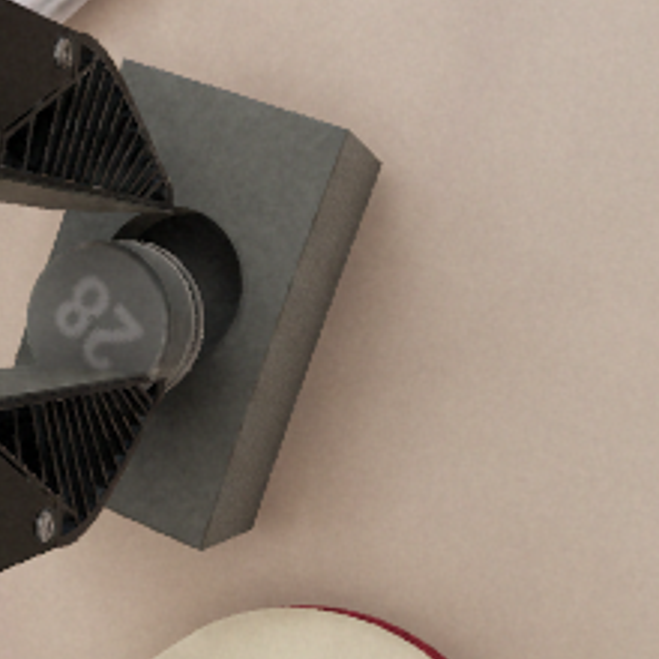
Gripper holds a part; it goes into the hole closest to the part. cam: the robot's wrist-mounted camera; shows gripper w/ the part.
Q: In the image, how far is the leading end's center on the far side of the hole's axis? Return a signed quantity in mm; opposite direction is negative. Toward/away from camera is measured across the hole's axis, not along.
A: +2

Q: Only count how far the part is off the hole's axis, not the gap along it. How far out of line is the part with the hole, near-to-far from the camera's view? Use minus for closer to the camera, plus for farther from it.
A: +2 mm

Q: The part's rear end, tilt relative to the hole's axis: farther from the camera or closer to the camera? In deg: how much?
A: Closer, 2°

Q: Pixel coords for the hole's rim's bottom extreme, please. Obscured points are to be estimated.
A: (153, 364)

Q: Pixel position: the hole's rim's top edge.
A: (181, 206)

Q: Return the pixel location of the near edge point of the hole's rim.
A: (240, 298)

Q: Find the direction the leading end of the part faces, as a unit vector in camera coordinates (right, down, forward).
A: [0.07, 0.00, 1.00]

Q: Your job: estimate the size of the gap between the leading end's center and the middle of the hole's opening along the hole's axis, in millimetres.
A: 10 mm
